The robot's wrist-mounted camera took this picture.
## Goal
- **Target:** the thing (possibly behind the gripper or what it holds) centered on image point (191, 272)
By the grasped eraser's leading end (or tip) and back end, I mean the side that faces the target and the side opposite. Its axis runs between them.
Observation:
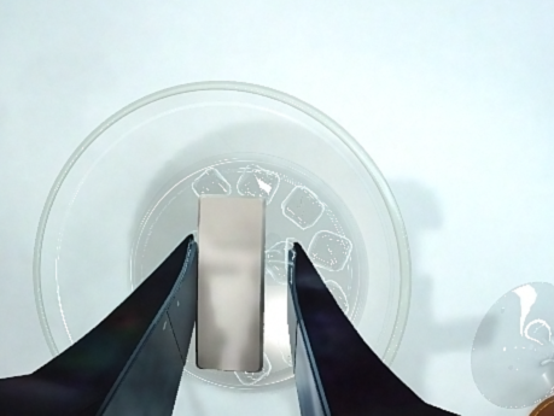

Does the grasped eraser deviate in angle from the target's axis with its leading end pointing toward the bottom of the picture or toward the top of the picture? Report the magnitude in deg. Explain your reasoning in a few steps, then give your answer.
Leading end at (232, 281)
10 mm back along its center line: (229, 286)
If it were straight, that would be at (223, 282)
The difference has a component of 4.3 px toward the bottom of the picture
At about 3.56 px/mm, that's 4.3 / 3.56 = 1.2 mm
Its back end leans asin(1.2 / 10) = 7° that way, so its leading end points toward the top of the picture
Answer: 7° up
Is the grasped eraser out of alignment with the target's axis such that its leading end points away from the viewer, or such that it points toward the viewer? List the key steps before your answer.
Leading end at (232, 281)
10 mm back along its center line: (229, 286)
If it were straight, that would be at (223, 282)
The difference has a component of 4.9 px toward the viewer
At about 3.53 px/mm, that's 4.9 / 3.53 = 1.4 mm
Its back end leans asin(1.4 / 10) = 8° that way, so its leading end points away from the viewer
Answer: away
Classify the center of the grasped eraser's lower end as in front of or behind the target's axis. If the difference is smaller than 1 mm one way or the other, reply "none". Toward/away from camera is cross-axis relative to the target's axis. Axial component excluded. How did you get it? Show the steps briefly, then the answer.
Leading end at (232, 281), target at (191, 272)
Gap along the axis ≈ 16.6 mm
Pushed straight in, it lands at (244, 281)
Its miss has a component of 53.6 px toward the viewer
Scale that way ≈ 2.76 px/mm
Offset = 53.6 / 2.76 = 19.4 mm
Answer: in front
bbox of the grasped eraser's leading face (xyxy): [201, 196, 266, 362]
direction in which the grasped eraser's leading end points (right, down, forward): [-0.02, 0.27, 0.96]
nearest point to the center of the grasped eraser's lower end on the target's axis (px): (172, 271)
